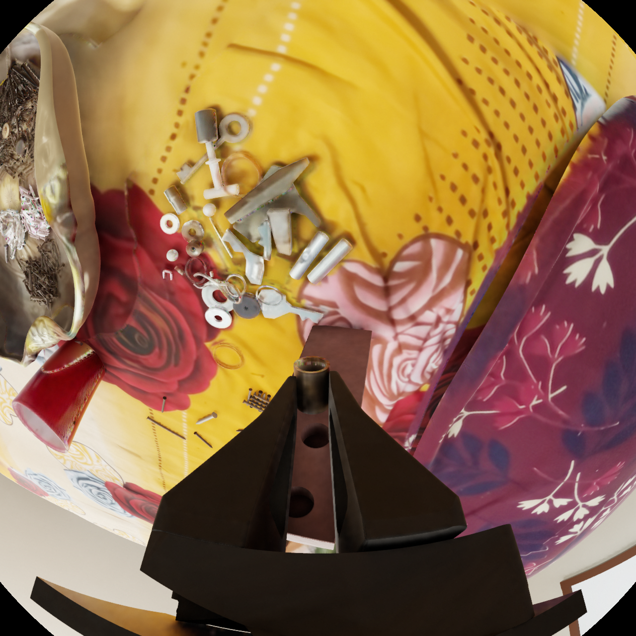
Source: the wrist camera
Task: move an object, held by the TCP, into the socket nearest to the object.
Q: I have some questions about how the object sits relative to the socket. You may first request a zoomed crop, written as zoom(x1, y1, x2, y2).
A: zoom(240, 360, 380, 500)
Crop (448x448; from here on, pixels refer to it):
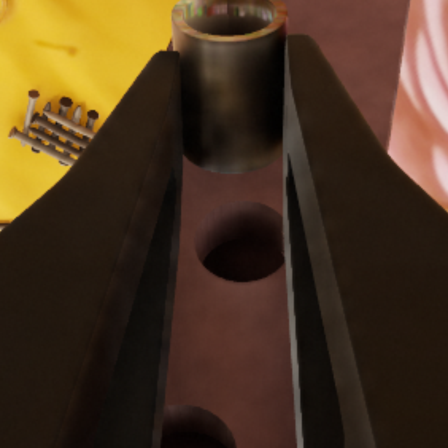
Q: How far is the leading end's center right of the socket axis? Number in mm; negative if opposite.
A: -0.6
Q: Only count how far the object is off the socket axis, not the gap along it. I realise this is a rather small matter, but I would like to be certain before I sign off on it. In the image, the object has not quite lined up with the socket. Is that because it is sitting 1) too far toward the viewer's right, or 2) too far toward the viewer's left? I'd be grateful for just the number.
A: 2
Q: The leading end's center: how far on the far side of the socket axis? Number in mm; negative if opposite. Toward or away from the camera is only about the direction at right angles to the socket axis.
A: -2.6
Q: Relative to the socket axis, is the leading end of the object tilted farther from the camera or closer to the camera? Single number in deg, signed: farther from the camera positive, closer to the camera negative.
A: -15.5
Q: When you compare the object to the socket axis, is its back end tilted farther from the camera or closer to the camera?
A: farther
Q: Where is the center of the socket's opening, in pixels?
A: (243, 240)
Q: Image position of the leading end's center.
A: (233, 140)
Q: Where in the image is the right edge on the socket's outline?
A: (292, 237)
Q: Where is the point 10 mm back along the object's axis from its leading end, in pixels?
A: (231, 79)
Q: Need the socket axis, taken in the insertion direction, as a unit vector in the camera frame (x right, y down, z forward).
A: [0.02, 0.82, 0.57]
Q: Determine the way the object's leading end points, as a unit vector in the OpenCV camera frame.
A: [0.02, 0.95, 0.33]
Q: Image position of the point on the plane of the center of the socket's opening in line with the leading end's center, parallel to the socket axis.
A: (240, 254)
